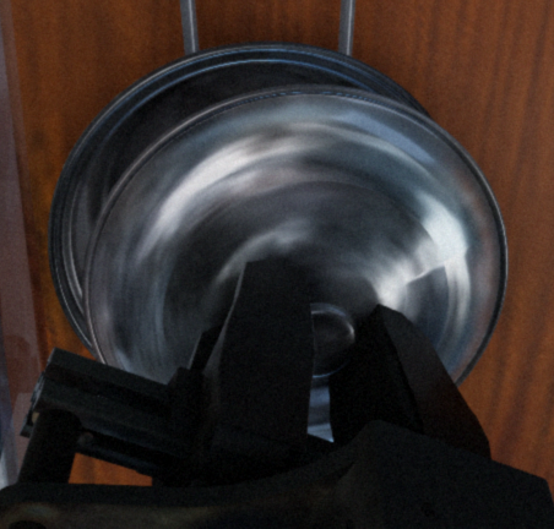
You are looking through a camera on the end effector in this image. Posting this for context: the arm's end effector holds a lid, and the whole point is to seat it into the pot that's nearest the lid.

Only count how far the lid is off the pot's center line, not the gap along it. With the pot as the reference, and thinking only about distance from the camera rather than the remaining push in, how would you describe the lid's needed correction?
Closer to the camera

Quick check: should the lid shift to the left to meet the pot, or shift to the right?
It should shift to the left.

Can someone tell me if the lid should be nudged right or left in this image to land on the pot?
It should be nudged left.

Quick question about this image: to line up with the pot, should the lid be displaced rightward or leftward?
It should be displaced leftward.
